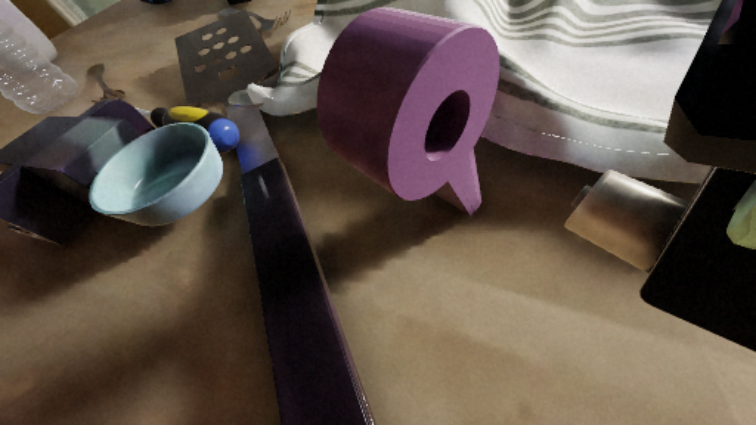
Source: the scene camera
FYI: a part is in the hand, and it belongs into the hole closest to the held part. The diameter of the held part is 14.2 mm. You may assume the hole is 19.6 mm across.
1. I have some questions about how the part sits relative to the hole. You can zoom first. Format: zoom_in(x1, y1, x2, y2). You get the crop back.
zoom_in(330, 0, 670, 340)
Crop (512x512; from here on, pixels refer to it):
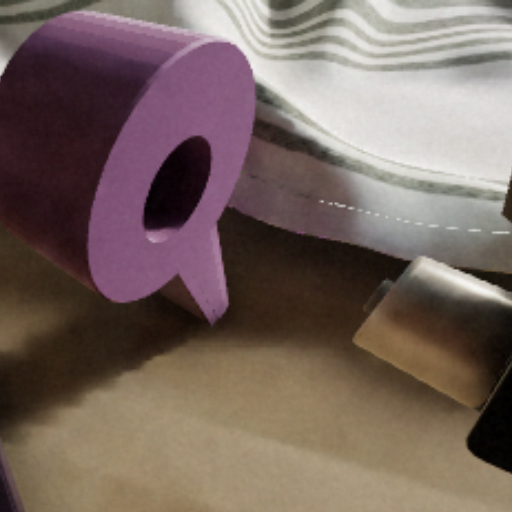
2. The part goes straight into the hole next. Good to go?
Yes. It's lined up and straight, so guide it straight in.
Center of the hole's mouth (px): [178, 192]
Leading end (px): [373, 294]
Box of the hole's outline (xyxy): [142, 136, 211, 242]
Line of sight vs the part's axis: 89 deg
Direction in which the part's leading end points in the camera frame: [-0.68, -0.54, 0.50]
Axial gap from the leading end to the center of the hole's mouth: 34.9 mm
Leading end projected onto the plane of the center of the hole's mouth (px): [176, 202]
